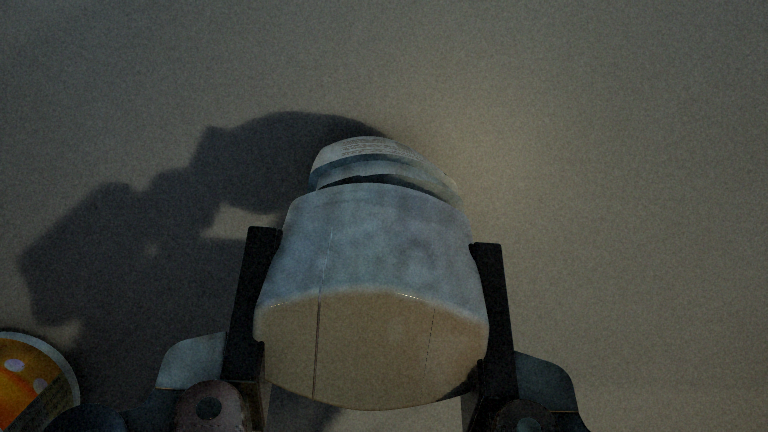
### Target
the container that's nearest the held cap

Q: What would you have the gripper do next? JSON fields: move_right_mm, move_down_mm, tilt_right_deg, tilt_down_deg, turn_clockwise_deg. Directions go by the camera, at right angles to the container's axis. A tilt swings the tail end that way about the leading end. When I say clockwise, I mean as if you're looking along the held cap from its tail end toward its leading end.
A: {"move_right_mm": 3.1, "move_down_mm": -2.6, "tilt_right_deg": 4, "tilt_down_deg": -16, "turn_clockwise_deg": 0}
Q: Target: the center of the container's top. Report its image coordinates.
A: (388, 222)
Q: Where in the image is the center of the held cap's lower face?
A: (377, 238)
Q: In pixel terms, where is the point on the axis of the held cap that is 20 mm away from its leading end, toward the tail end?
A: (376, 281)
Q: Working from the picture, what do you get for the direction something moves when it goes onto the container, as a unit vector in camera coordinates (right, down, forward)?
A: [-0.06, -0.19, 0.98]
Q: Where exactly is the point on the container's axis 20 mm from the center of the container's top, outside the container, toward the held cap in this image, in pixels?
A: (394, 239)
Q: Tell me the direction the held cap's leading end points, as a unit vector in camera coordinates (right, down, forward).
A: [0.01, -0.45, 0.89]
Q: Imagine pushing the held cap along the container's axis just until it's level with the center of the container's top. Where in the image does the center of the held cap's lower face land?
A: (376, 232)
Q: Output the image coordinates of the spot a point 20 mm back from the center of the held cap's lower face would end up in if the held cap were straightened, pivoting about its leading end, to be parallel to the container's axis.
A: (382, 258)
